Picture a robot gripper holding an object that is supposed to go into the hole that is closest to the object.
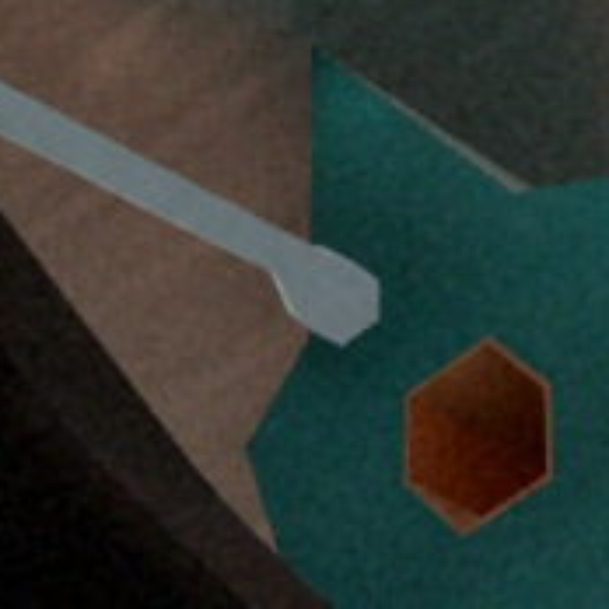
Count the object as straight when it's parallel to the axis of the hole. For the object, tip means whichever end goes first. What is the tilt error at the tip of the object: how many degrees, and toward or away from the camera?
4° away from the camera
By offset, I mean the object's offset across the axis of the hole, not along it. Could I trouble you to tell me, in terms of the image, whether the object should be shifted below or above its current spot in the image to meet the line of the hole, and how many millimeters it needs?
Below, 2.8 mm
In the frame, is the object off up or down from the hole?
up
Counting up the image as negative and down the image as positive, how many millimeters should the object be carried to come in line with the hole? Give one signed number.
+2.8 mm
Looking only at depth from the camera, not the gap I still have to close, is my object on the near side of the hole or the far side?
It's on the far side.
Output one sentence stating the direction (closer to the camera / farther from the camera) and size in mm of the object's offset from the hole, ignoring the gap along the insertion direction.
The object is 7.7 mm farther from the camera.
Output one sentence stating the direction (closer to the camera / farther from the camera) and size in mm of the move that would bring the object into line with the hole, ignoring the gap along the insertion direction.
Move it 7.7 mm closer to the camera.
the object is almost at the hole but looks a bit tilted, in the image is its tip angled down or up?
its tip is angled up.
